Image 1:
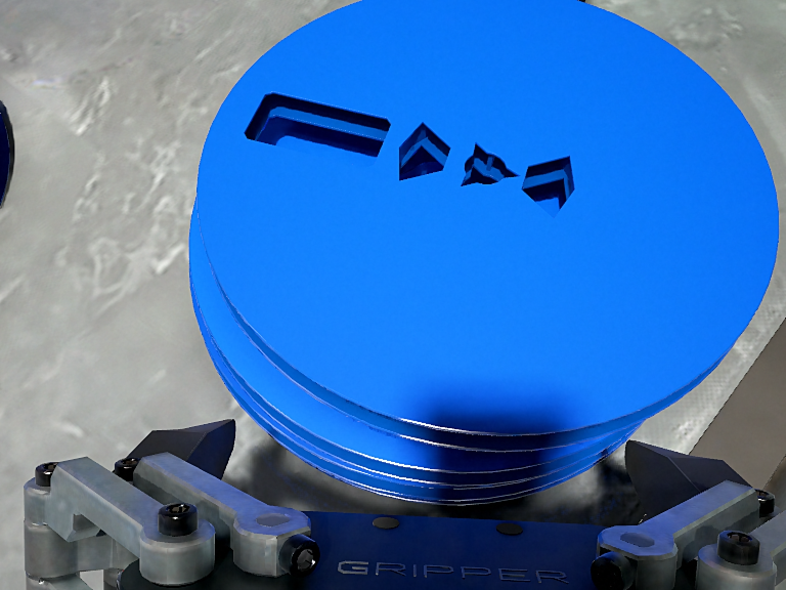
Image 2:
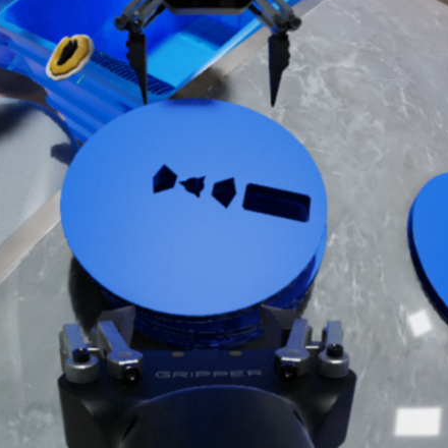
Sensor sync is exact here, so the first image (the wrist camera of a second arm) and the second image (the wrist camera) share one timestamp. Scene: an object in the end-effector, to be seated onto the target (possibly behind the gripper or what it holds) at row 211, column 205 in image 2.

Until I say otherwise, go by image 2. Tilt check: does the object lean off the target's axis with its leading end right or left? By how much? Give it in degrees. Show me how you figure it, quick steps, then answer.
Leading end at (193, 195)
10 mm back along its center line: (194, 186)
If it were straight, that would be at (193, 186)
The difference has a component of 0.1 px right
At about 1.52 px/mm, that's 0.1 / 1.52 = 0.1 mm
Its rear end leans asin(0.1 / 10) = 1° that way, so its leading end points left
=> Left, 1°

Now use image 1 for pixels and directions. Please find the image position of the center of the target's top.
(453, 221)

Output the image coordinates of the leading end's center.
(481, 192)

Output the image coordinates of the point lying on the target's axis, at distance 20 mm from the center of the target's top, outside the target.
(457, 183)

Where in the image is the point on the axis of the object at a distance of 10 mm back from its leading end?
(485, 171)

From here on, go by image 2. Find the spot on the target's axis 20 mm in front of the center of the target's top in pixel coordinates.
(205, 194)

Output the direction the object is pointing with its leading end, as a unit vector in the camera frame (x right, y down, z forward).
[0.03, 0.53, 0.85]

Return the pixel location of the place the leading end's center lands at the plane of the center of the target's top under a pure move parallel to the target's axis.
(193, 210)

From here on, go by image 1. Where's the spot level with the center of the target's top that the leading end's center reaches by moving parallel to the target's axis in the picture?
(476, 224)
